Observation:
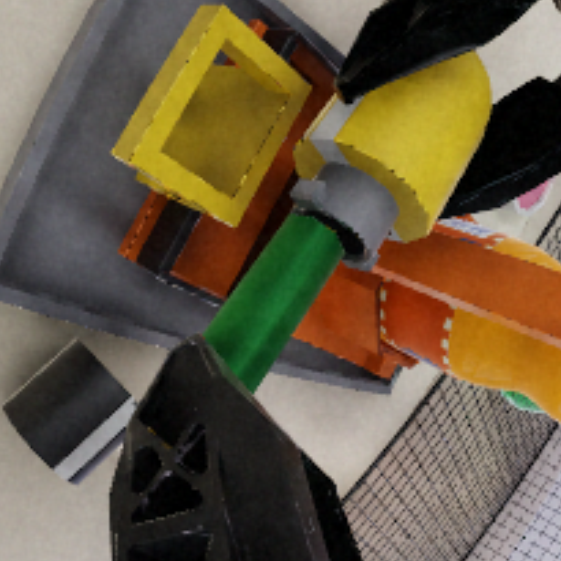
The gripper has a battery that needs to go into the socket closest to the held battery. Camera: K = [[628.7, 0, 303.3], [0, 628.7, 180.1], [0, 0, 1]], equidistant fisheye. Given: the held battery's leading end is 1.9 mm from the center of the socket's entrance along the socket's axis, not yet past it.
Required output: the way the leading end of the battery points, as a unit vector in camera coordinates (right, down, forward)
[0.51, -0.69, 0.52]
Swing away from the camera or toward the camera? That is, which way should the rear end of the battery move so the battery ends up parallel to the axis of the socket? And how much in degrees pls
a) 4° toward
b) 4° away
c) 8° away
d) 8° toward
c
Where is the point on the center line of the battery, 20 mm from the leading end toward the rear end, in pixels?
[264, 310]
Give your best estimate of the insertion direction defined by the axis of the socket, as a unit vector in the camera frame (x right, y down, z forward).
[0.54, -0.74, 0.40]
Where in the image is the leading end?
[315, 236]
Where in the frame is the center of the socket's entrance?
[330, 235]
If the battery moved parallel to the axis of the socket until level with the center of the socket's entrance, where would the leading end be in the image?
[320, 229]
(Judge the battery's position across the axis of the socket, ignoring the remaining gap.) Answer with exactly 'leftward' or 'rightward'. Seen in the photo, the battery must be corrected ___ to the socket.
rightward
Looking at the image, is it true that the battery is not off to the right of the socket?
Yes
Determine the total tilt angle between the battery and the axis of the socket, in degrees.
8
